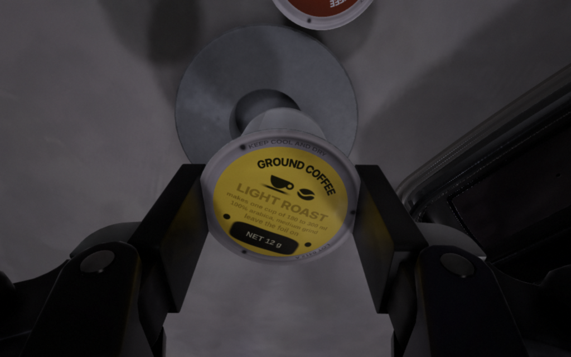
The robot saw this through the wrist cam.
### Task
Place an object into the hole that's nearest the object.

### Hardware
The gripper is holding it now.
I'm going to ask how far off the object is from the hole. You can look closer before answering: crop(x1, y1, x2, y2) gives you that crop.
crop(170, 30, 390, 250)
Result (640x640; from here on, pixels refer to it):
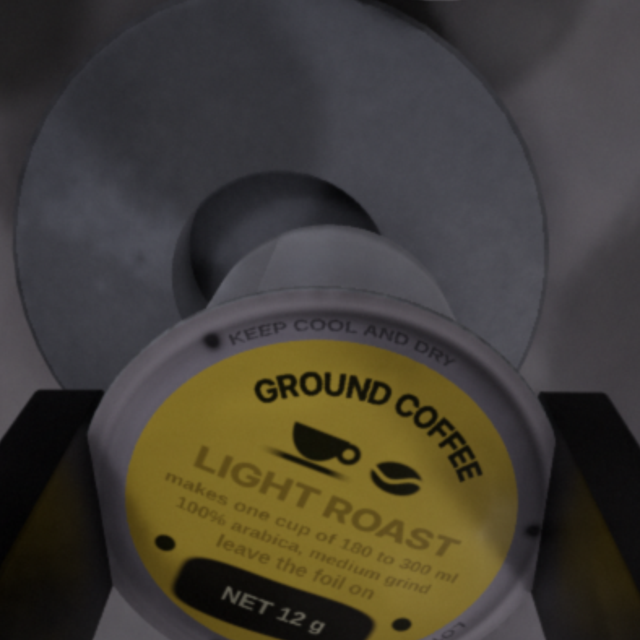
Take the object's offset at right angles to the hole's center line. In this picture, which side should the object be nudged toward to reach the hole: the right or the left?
It should be nudged toward the left.
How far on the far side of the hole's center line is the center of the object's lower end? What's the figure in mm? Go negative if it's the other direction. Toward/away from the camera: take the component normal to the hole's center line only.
-1.2
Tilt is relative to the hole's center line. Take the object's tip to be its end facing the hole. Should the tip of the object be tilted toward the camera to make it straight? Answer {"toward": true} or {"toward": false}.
{"toward": false}
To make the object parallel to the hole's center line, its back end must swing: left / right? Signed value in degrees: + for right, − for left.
1
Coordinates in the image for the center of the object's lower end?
(329, 342)
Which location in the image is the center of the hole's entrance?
(282, 284)
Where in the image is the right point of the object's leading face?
(449, 356)
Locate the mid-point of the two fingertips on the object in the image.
(323, 459)
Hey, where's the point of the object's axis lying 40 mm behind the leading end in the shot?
(322, 492)
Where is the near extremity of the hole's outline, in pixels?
(291, 171)
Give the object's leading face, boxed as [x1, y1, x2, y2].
[208, 222, 451, 446]
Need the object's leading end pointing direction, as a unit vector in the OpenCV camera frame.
[0.01, -0.51, 0.86]
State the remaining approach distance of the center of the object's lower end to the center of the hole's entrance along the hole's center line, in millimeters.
29.8 mm
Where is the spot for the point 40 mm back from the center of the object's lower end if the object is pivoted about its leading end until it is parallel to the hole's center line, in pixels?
(328, 477)
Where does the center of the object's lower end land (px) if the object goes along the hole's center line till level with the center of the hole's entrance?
(330, 283)
